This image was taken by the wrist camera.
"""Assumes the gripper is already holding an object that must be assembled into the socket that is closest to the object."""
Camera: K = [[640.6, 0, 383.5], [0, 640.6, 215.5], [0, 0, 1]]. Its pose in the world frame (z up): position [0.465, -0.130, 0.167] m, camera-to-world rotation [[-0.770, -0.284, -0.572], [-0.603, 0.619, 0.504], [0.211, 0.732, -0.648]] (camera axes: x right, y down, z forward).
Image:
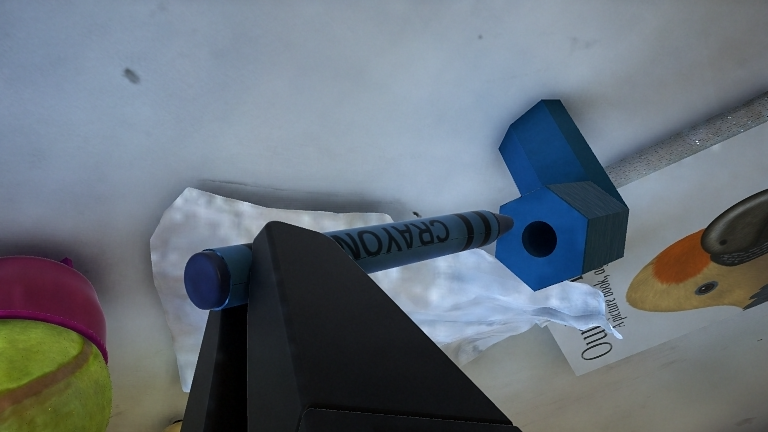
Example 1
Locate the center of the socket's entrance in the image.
(539, 239)

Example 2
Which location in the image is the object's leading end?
(507, 223)

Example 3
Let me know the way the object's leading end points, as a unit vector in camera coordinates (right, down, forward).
[0.60, -0.08, 0.79]

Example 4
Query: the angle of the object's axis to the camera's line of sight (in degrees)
27

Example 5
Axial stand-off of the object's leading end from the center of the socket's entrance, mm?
29.2 mm

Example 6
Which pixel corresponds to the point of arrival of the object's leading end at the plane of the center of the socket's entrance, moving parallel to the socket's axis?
(555, 213)

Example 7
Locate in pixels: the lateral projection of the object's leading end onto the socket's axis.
(489, 252)

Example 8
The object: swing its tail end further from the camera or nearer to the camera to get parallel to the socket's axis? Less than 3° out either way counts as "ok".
ok

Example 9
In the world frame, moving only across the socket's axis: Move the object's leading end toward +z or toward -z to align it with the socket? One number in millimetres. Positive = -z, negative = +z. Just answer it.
-2.2

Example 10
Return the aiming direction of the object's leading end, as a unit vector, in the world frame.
[-0.90, -0.01, -0.44]

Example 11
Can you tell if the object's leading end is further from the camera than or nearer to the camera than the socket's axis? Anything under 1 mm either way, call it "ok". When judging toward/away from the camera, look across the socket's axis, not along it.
Nearer

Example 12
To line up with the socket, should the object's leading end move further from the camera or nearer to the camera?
Further

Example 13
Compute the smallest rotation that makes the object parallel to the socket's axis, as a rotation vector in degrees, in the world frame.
[0, 0, -1]

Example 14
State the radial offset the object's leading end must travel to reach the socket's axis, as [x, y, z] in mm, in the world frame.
[-1.1, 8.1, 2.2]
